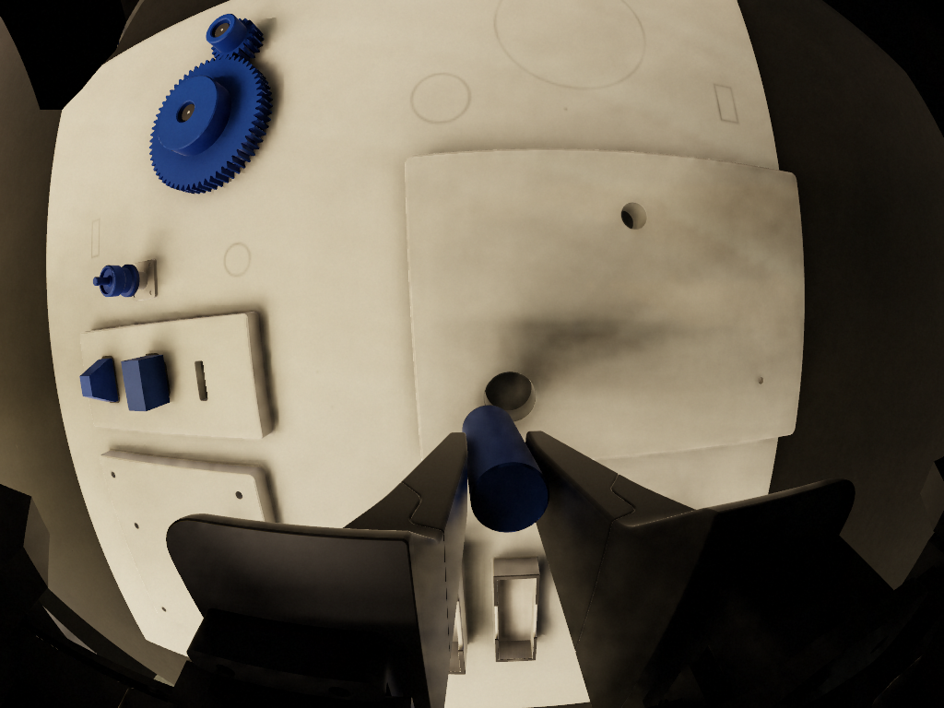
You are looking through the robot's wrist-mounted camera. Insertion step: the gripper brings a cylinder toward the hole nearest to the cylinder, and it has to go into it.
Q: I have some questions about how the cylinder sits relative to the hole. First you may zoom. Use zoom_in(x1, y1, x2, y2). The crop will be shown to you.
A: zoom_in(320, 290, 570, 540)
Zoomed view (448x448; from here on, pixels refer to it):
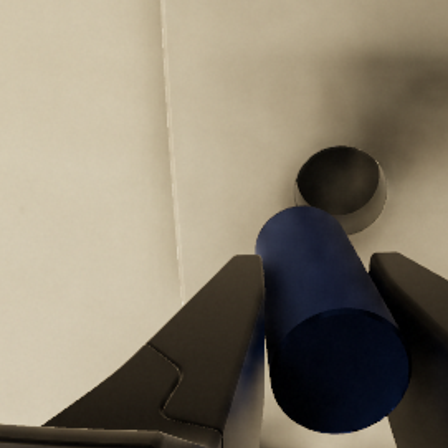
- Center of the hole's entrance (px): (340, 191)
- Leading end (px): (301, 250)
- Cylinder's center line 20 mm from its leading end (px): (314, 289)
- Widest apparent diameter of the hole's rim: 92 px
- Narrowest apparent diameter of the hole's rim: 88 px
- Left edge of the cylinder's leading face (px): (254, 254)
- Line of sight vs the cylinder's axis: 18°
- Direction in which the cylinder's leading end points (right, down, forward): [-0.06, -0.12, 0.99]
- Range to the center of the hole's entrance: 13.7 cm

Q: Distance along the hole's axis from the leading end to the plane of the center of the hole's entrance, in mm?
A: Hard to tell from nearly end-on: roughly 4 to 18 mm. A look from the side would settle it.
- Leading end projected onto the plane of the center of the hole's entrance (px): (301, 237)

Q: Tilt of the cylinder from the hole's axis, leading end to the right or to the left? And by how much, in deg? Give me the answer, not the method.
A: 6° left

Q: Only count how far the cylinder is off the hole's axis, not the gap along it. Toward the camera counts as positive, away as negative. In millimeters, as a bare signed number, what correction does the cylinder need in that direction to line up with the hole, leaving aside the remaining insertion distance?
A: 8.2
